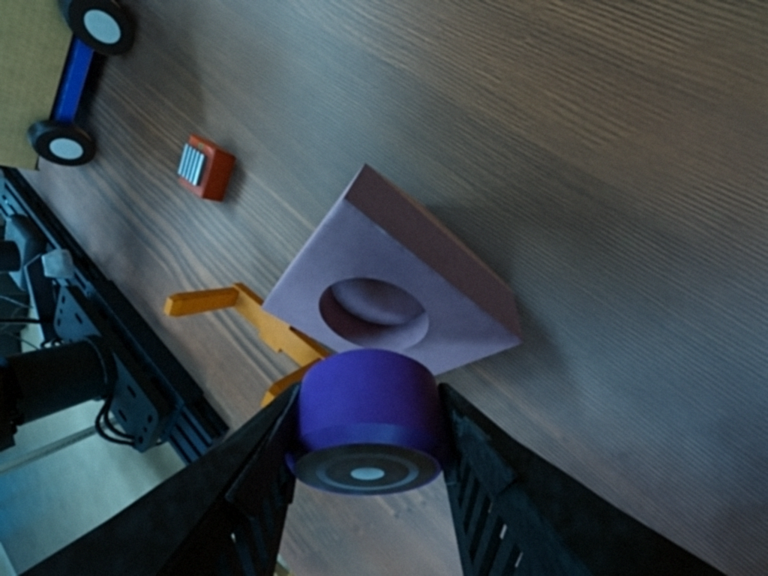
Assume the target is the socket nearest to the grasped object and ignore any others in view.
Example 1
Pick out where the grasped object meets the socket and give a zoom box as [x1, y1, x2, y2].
[220, 150, 570, 500]
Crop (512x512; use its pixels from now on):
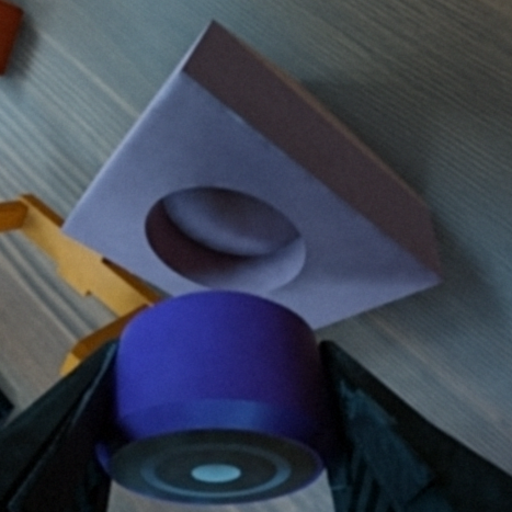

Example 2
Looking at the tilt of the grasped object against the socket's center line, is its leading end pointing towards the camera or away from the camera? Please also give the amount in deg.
Away, 8°

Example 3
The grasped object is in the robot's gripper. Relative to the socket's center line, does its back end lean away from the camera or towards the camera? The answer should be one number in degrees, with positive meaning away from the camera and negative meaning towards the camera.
-8

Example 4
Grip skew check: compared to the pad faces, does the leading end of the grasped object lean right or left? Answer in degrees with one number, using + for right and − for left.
0

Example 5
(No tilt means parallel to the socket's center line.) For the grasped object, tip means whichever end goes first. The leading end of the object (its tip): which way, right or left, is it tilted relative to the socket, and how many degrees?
Left, 10°

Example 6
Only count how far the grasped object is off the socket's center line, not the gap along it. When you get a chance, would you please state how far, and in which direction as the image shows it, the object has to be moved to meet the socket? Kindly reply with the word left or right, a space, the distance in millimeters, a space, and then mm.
left 5.3 mm

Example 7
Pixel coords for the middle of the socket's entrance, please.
(223, 247)

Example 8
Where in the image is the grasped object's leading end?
(219, 343)

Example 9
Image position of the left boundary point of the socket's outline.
(144, 227)

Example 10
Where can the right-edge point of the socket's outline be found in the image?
(302, 267)

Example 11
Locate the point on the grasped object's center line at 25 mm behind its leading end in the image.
(216, 461)

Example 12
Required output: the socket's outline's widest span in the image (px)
164 px

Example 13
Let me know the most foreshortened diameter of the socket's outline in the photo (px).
101 px

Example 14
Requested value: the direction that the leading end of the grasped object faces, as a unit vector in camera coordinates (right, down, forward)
[-0.02, -0.62, 0.78]

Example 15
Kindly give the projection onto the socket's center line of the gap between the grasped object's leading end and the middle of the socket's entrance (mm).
28.8 mm

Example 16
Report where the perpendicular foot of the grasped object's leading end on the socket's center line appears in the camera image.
(198, 338)

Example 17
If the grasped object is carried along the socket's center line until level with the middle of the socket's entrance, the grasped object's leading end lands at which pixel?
(240, 250)
